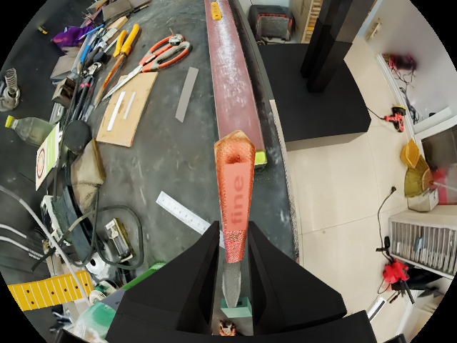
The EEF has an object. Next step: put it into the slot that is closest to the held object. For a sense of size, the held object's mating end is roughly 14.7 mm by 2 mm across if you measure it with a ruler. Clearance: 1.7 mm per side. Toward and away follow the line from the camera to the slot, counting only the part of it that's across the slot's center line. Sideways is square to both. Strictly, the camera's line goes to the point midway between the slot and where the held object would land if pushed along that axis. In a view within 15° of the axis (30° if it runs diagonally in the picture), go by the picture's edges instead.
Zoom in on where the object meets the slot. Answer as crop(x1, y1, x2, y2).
crop(180, 243, 280, 343)
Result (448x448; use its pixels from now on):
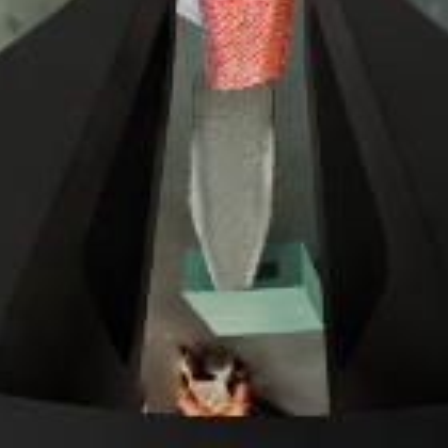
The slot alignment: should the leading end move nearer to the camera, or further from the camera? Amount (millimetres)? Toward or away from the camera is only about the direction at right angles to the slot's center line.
Further, 4.6 mm
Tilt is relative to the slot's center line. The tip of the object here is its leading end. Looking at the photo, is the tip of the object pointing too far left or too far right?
It's pointing too far left.
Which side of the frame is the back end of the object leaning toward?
Right
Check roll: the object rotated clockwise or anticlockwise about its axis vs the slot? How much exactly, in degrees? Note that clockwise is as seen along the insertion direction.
Anticlockwise, 12 degrees
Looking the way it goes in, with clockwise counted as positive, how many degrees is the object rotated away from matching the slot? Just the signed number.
-12
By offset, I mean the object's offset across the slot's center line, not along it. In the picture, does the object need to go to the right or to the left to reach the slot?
It needs to go to the right.
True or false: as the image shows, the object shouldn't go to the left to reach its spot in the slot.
True
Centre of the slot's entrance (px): (245,272)
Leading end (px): (233,288)
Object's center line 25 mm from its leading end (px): (234,249)
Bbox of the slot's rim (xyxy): [211, 261, 279, 282]
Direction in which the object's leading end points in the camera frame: [0.01, 0.93, 0.38]
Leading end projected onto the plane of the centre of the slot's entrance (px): (236,293)
